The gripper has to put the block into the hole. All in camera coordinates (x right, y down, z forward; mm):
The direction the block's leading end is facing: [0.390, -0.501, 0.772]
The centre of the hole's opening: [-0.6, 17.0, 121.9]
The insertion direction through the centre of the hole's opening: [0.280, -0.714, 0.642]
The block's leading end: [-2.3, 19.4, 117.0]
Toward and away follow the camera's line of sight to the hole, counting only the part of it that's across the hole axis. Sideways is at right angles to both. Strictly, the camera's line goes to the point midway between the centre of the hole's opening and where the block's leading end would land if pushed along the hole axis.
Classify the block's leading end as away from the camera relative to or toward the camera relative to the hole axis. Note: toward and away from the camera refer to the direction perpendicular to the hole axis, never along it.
toward
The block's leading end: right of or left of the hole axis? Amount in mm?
left, 0.6 mm
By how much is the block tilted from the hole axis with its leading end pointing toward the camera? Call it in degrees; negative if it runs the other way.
-12
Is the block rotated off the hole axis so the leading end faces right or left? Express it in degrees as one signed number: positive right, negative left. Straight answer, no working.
+10
